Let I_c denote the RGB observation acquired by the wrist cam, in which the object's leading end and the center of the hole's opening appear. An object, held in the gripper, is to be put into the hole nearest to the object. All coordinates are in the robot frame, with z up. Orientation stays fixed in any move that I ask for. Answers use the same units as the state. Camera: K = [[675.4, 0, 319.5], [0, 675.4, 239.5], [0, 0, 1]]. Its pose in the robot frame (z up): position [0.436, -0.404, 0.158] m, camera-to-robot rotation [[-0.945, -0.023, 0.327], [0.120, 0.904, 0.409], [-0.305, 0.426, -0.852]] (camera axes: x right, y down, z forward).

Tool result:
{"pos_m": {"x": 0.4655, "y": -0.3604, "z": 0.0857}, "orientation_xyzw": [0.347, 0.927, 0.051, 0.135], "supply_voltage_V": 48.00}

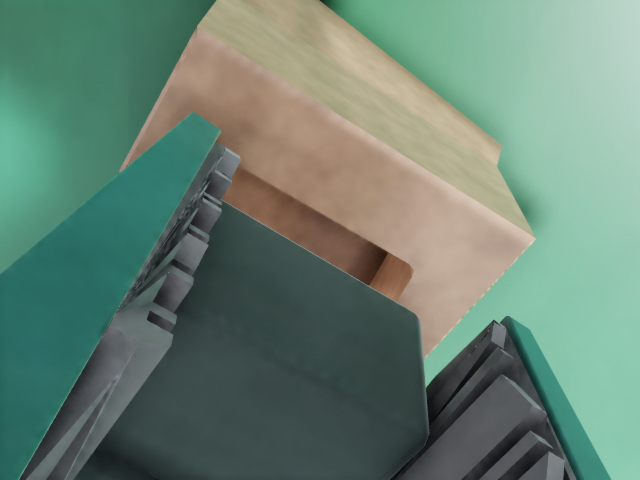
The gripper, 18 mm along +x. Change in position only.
{"x": 0.0180, "y": 0.0000, "z": 0.0000}

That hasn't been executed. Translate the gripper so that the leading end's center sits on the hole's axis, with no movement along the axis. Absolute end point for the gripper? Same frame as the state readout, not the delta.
{"x": 0.4661, "y": -0.3567, "z": 0.0855}
